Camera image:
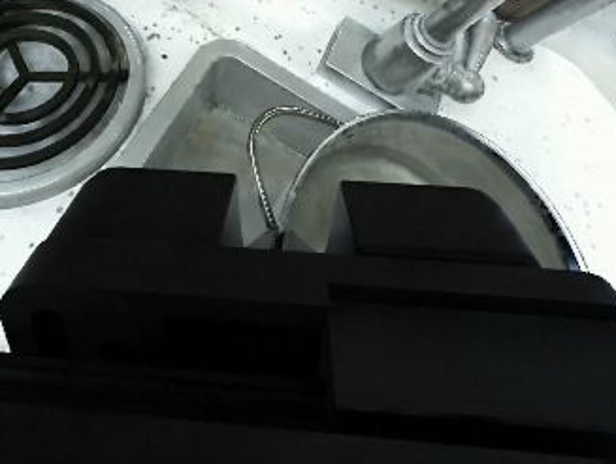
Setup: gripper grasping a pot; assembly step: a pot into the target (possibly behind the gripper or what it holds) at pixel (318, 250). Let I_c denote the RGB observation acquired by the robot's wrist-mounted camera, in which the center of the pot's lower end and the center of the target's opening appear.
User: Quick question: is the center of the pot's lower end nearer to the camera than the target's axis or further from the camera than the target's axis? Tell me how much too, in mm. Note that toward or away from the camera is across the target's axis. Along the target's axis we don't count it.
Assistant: further, 16 mm

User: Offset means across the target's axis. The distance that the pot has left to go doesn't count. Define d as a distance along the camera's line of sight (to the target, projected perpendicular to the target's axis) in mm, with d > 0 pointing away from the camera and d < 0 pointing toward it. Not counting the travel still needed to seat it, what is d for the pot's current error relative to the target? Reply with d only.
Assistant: 16

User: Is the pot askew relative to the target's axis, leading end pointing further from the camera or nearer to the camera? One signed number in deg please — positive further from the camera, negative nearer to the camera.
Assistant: +4

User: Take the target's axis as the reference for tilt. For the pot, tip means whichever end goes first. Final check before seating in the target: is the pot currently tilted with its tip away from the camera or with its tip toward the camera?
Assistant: It is tilted with its tip 4° away from the camera.
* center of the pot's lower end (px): [373, 273]
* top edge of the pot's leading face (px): [362, 162]
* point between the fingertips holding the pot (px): [278, 240]
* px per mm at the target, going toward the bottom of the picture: 2.0

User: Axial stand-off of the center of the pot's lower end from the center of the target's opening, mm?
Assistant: Can't tell exactly at this size: probably 26 to 53 mm. A closer look would settle it.
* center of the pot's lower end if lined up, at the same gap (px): [343, 251]
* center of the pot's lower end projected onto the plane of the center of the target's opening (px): [344, 270]
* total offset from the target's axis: 18 mm
